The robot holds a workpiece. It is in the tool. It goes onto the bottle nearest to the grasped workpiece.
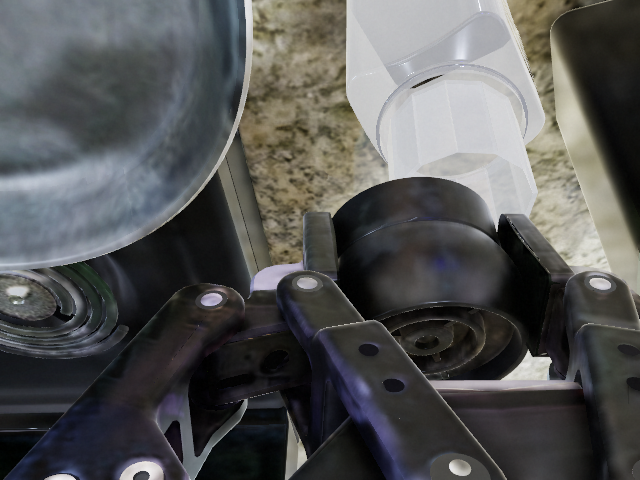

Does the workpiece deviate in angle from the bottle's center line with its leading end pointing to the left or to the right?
left

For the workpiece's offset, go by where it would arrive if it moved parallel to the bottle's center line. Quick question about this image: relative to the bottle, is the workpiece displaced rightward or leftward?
It's displaced leftward.

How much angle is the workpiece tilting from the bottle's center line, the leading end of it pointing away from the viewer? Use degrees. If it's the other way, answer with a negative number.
-2

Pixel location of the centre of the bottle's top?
x=462, y=203

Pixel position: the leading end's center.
x=407, y=236

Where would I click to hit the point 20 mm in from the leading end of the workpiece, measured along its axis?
x=418, y=294

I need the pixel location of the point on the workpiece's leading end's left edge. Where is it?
x=326, y=251

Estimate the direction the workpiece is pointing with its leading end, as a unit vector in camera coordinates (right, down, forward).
[-0.05, -0.76, 0.65]

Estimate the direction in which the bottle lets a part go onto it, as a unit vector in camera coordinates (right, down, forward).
[0.03, -0.74, 0.67]

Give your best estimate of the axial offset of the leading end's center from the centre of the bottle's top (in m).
0.0102

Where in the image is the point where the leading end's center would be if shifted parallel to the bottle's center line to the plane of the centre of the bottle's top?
x=405, y=211

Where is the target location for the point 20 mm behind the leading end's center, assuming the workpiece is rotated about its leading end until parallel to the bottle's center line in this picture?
x=412, y=293

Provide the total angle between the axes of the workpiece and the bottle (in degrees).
5
